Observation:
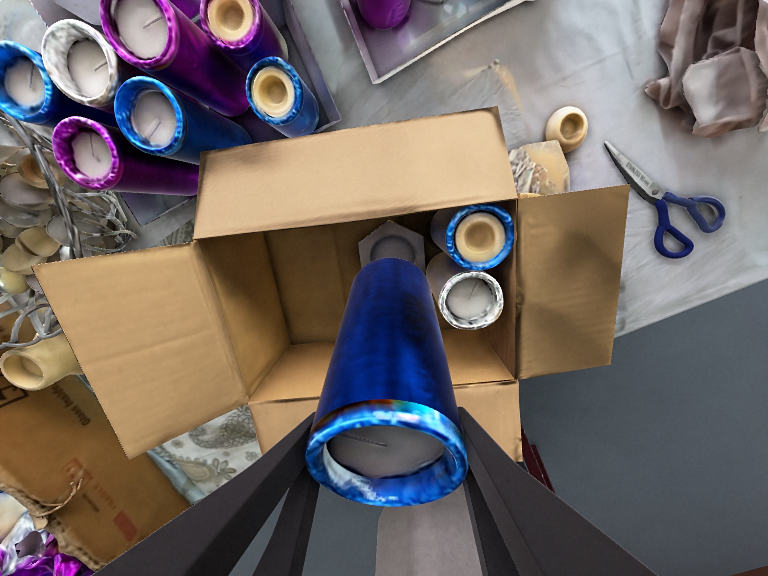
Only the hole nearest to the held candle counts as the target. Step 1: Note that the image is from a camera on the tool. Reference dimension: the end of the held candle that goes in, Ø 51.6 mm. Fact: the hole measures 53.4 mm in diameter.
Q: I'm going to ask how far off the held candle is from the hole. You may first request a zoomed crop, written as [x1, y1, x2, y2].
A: [180, 146, 610, 576]
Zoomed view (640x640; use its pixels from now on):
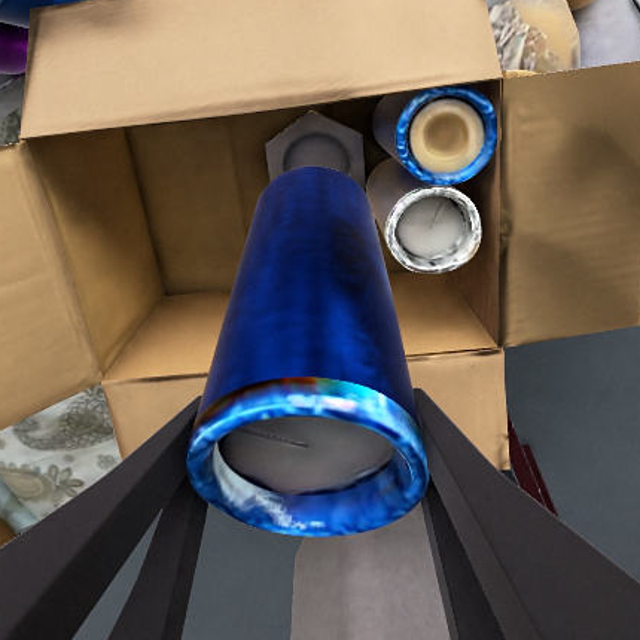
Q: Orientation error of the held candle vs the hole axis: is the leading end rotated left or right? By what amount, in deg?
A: 0°
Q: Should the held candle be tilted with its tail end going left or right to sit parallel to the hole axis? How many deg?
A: 0°
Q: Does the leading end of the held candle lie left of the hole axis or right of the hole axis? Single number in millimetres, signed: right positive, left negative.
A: 0
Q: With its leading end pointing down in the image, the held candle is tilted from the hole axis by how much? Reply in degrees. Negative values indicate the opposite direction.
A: -13
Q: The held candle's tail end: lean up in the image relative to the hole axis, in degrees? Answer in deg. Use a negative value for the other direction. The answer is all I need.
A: -13
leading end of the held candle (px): [313, 218]
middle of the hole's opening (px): [316, 167]
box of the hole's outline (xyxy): [280, 131, 351, 201]
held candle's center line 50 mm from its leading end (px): [311, 293]
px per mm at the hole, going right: 1.3
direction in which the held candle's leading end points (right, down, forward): [0.03, -0.49, 0.87]
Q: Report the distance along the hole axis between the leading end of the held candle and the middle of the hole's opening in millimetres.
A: Hard to tell when looking along the axis: roughly 107 to 138 mm. A look from the side would settle it.
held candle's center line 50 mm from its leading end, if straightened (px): [311, 264]
